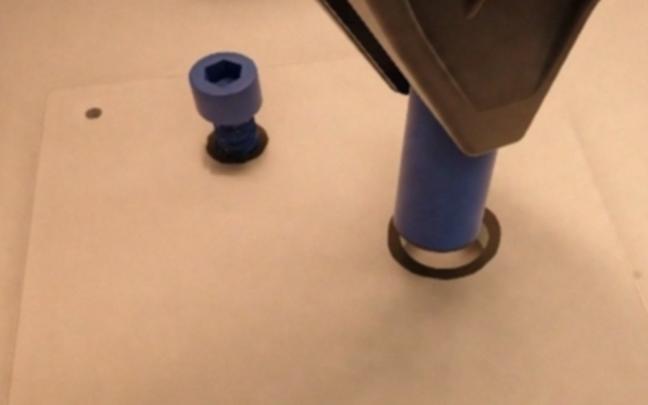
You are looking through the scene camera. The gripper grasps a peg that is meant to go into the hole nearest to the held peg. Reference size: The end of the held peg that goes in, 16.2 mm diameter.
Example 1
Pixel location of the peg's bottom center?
(436, 223)
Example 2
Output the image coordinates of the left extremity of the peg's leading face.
(392, 218)
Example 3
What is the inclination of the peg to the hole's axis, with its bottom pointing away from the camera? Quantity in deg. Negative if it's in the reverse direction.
-6
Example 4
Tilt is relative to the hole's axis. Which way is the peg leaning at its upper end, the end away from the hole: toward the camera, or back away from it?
Back away from it
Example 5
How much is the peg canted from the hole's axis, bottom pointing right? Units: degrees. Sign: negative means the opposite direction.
-7
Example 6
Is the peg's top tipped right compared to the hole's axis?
yes
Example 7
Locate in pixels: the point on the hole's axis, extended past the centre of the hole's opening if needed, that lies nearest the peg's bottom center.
(445, 210)
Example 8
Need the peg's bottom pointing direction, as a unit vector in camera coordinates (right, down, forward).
[-0.17, 0.71, 0.68]
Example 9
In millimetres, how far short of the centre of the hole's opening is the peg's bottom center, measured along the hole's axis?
7 mm
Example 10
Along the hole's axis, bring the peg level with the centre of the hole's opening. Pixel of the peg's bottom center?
(436, 246)
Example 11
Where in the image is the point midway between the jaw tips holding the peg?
(457, 117)
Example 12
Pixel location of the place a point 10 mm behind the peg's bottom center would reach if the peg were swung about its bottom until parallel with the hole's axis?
(437, 186)
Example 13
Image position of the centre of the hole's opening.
(444, 233)
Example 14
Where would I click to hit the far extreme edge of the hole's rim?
(444, 199)
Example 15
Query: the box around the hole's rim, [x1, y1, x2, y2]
[400, 200, 488, 268]
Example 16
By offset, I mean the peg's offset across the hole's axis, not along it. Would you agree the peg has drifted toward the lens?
Yes
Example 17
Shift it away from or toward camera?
Away
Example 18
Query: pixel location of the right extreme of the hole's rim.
(488, 234)
